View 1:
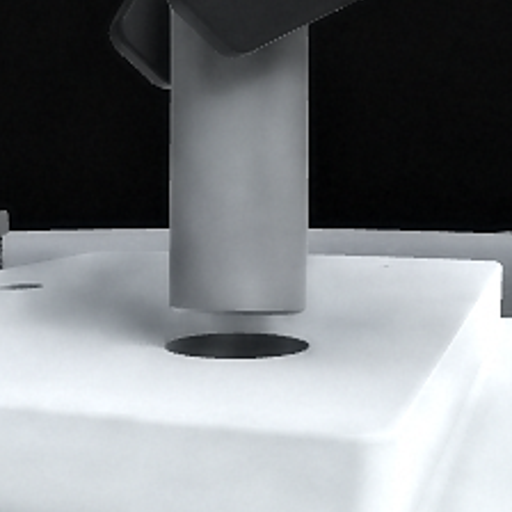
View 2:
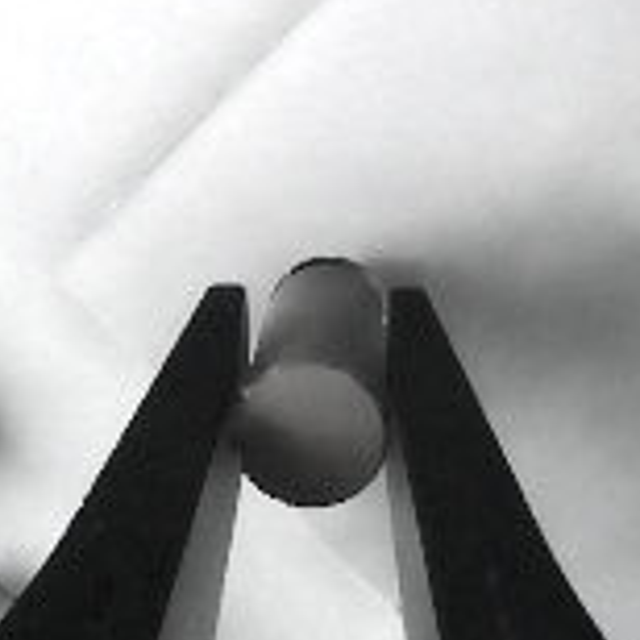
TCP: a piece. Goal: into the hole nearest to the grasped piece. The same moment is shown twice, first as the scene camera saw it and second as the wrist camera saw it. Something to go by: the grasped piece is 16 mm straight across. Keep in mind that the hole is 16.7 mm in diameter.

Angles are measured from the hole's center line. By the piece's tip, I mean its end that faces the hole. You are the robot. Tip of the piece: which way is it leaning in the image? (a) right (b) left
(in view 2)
b
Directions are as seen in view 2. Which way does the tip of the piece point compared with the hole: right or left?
Left
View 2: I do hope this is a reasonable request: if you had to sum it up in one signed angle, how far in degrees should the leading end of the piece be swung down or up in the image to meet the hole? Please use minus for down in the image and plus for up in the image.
-4°
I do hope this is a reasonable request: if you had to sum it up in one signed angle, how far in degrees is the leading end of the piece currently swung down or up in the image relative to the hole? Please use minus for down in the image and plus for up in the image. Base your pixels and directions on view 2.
+4°
